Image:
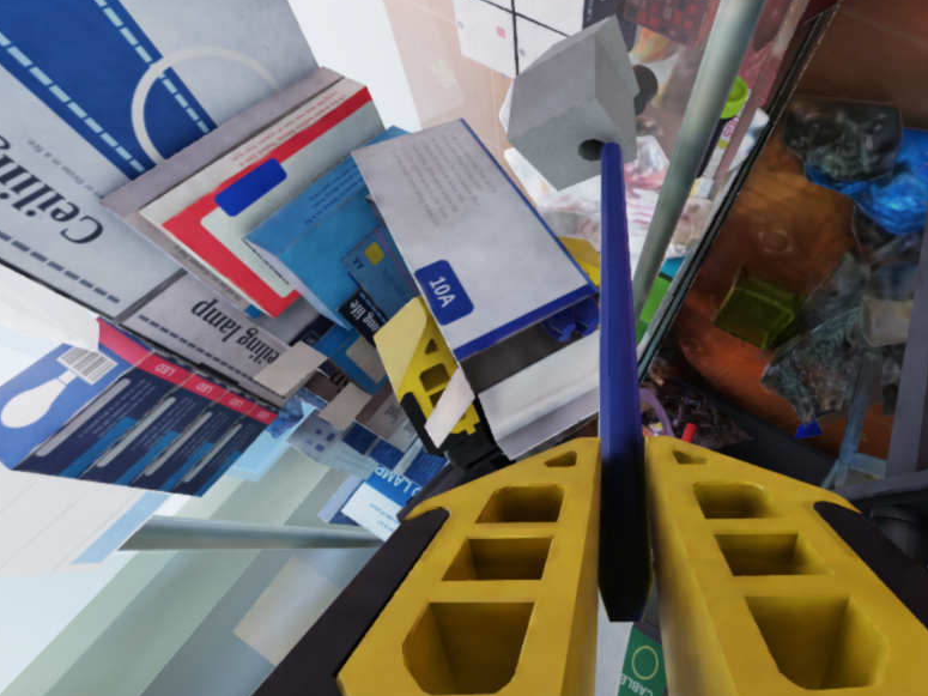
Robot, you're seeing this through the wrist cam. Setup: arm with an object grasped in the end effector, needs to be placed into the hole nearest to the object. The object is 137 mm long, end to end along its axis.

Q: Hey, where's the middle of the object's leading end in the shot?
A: [611, 151]
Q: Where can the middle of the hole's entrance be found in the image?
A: [592, 150]
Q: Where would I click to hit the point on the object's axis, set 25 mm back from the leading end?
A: [613, 197]
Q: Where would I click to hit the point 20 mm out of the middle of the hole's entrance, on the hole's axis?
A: [592, 191]
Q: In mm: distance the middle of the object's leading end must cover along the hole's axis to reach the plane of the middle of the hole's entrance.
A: 4 mm
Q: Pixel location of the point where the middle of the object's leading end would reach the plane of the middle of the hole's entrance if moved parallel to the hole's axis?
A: [611, 142]
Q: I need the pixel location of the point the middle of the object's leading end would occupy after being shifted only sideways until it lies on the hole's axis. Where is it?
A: [592, 159]
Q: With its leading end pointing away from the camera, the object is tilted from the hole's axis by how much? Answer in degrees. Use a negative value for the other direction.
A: 9
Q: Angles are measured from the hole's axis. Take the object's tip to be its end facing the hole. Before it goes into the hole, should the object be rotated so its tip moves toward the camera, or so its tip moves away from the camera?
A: It should be rotated so its tip moves toward the camera.
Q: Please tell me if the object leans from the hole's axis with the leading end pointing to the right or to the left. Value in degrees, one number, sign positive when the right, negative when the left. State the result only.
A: 0
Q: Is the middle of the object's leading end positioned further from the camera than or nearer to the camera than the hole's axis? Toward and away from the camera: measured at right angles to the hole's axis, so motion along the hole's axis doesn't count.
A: nearer
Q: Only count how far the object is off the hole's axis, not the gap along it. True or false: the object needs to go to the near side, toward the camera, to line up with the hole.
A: False
